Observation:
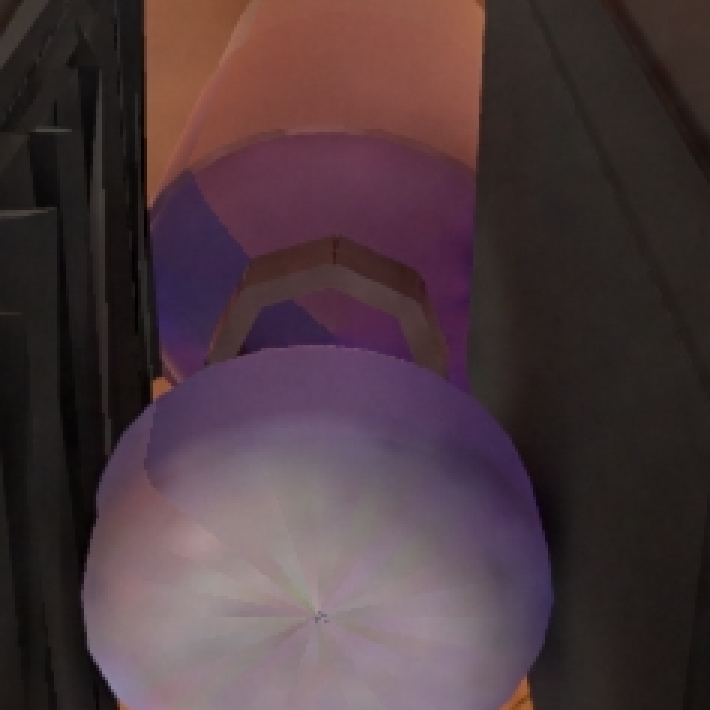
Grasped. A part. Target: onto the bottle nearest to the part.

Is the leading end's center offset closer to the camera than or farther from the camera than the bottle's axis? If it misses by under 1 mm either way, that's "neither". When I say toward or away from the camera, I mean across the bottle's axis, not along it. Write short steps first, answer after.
Leading end at [316, 510], bottle at [326, 373]
Gap along the axis ≈ 21.0 mm
Pushed straight on, it lands at [347, 282]
Its miss has a component of 92.7 px closer to the camera
Scale that way ≈ 16.09 px/mm
Offset = 92.7 / 16.09 = 5.8 mm
=> Closer
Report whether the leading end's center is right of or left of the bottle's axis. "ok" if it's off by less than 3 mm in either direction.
ok
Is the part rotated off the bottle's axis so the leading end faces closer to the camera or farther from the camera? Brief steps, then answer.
Leading end at [316, 510]
10 mm back along its center line: [319, 662]
If it were straight, that would be at [293, 677]
The difference has a component of 17.6 px closer to the camera
At about 23.0 px/mm, that's 17.6 / 23.0 = 0.8 mm
Its tail end leans asin(0.8 / 10) = 5° that way, so its leading end points farther from the camera
=> Farther
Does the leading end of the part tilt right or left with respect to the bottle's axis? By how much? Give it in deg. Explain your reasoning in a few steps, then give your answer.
Leading end at [316, 510]
10 mm back along its center line: [319, 662]
If it were straight, that would be at [293, 677]
The difference has a component of 23.4 px right
At about 28.47 px/mm, that's 23.4 / 28.47 = 0.8 mm
Its tail end leans asin(0.8 / 10) = 5° that way, so its leading end points left
=> Left, 5 deg
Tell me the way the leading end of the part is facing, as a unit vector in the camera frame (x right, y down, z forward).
[-0.04, -0.28, 0.96]
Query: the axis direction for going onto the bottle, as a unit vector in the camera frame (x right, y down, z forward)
[0.05, -0.35, 0.94]
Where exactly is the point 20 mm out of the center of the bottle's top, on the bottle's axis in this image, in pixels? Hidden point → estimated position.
[293, 606]
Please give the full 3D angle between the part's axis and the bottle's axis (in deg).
6 deg
